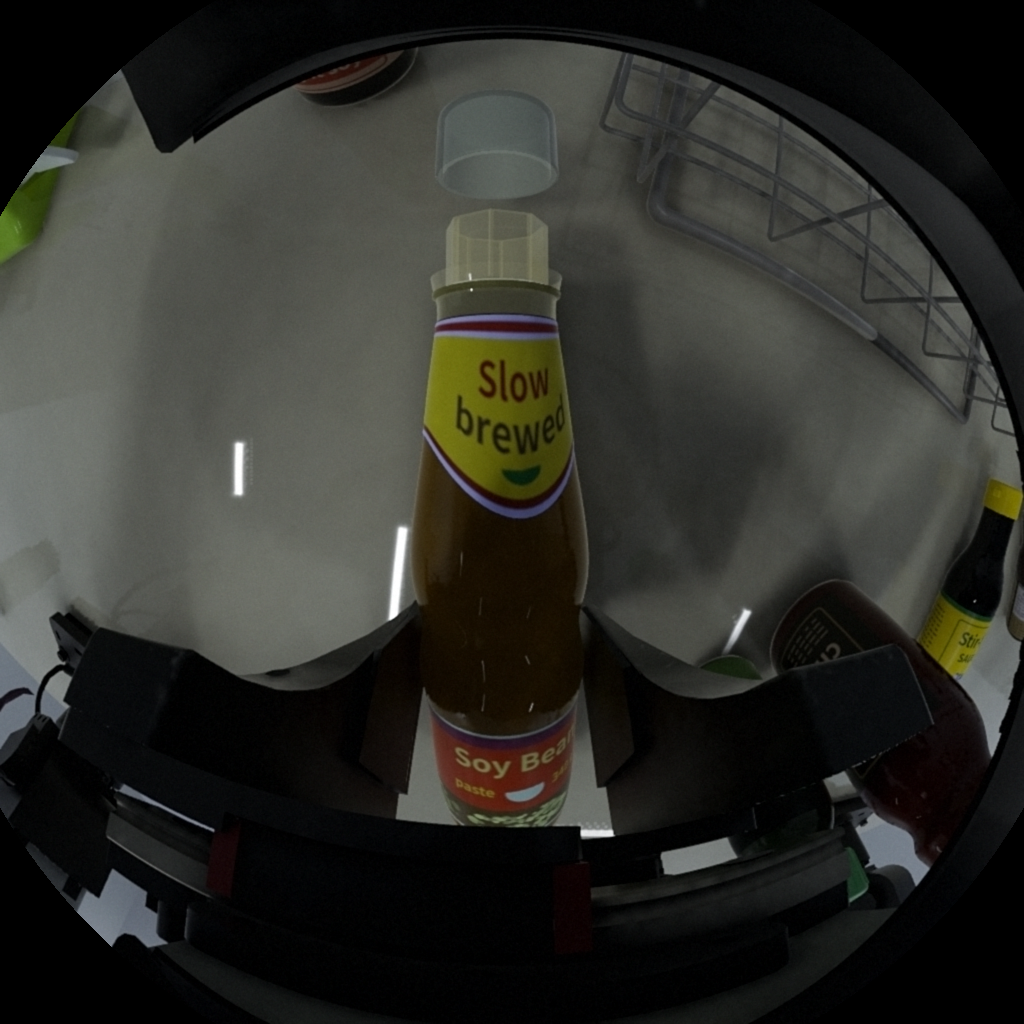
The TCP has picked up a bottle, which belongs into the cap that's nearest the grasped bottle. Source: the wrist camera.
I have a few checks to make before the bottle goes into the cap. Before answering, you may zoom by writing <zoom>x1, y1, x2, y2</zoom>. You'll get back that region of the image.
<zoom>350, 140, 780, 570</zoom>
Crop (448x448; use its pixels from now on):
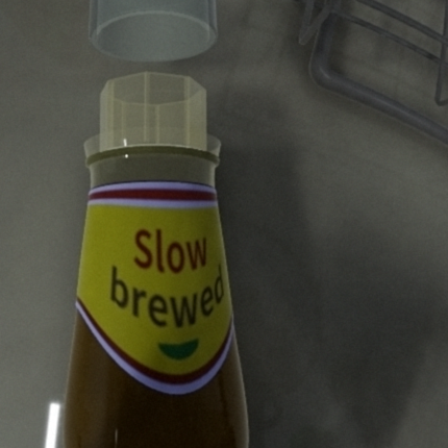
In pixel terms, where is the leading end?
(152,90)
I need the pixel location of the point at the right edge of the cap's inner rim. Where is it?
(209,40)
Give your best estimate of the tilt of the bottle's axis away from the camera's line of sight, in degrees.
69.1°
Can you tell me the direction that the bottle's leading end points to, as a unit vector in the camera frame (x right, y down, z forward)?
[0.00, -0.94, -0.33]
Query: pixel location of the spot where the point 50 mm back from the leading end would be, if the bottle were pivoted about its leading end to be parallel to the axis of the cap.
(155,280)
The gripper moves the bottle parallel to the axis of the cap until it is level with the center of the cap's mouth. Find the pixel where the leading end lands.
(152,43)
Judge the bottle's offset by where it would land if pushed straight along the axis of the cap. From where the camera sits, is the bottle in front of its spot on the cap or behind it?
behind
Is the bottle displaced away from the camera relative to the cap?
Yes
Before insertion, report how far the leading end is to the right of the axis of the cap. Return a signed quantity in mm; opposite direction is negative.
-0.2
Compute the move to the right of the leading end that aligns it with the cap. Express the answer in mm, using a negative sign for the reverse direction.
+0.2
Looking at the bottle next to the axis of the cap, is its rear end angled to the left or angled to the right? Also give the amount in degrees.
Left, 0.6°
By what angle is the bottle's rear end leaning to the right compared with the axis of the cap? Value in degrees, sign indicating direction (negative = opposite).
-0.6
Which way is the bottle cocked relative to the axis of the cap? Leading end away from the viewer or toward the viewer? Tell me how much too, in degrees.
Away, 0.7°
